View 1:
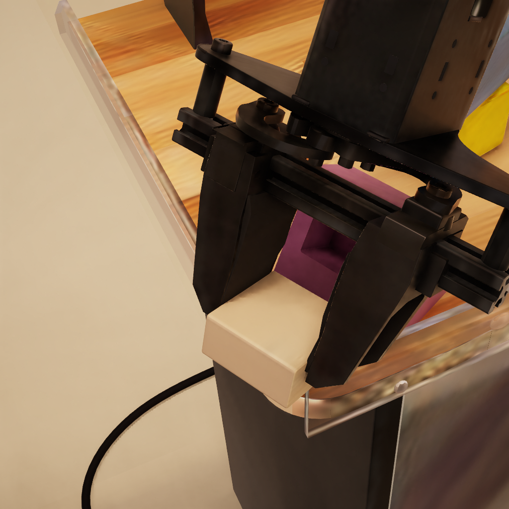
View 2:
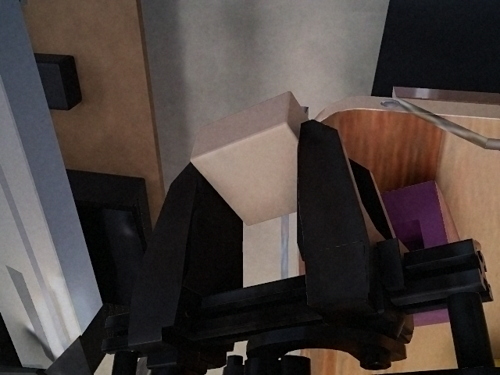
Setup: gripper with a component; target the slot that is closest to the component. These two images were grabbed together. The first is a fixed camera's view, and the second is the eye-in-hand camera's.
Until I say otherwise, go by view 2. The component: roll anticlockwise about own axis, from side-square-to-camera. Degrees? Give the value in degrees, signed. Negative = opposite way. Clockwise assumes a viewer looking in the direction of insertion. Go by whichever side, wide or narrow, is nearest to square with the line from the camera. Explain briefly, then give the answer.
Across its leading end, its midline runs from (250, 210) to (339, 182)
Square to the camera, that would run from (253, 227) to (333, 166)
So it's rolled about 30° clockwise
Answer: -30

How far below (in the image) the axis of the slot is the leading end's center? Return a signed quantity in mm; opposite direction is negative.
-8.4

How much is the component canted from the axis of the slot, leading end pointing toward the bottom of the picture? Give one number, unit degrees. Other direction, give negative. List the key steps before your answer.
Leading end at (293, 196)
30 mm back along its center line: (239, 127)
If it were straight, that would be at (243, 152)
The difference has a component of 29.6 px toward the top of the picture
At about 3.3 px/mm, that's 29.6 / 3.3 = 9.0 mm
Its rear end leans asin(9.0 / 30) = 17° that way, so its leading end points toward the bottom of the picture
Answer: 17

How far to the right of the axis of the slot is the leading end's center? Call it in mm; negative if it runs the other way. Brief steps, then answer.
Leading end at (293, 196), slot at (376, 250)
Gap along the axis ≈ 34.3 mm
Pushed straight in, it lands at (334, 234)
Its miss has a component of 40.0 px to the left
Scale that way ≈ 2.88 px/mm
Offset = 40.0 / 2.88 = 13.9 mm
Answer: -13.9

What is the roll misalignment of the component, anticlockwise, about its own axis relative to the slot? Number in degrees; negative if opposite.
0

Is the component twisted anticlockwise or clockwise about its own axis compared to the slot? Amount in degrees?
0°

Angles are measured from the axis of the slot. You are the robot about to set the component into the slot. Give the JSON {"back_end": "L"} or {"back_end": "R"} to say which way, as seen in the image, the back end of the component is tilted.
{"back_end": "L"}

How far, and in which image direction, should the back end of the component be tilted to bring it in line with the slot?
4° to the right

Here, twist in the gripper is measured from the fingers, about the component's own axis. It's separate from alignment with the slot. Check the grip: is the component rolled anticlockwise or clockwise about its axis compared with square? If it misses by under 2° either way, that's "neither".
neither
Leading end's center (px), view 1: (311, 312)
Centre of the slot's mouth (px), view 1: (344, 252)
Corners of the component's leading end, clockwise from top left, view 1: (274, 268), (359, 318), (348, 356), (266, 306)
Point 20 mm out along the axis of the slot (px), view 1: (311, 258)
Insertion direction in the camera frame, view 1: [0.58, -0.09, 0.81]
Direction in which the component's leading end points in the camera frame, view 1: [0.61, -0.38, 0.69]
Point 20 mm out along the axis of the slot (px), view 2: (356, 230)
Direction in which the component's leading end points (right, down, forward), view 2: [0.52, 0.62, 0.58]
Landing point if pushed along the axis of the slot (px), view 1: (367, 296)

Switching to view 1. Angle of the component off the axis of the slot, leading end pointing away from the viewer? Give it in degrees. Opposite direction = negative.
-9

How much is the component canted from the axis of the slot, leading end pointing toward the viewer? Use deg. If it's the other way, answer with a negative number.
9
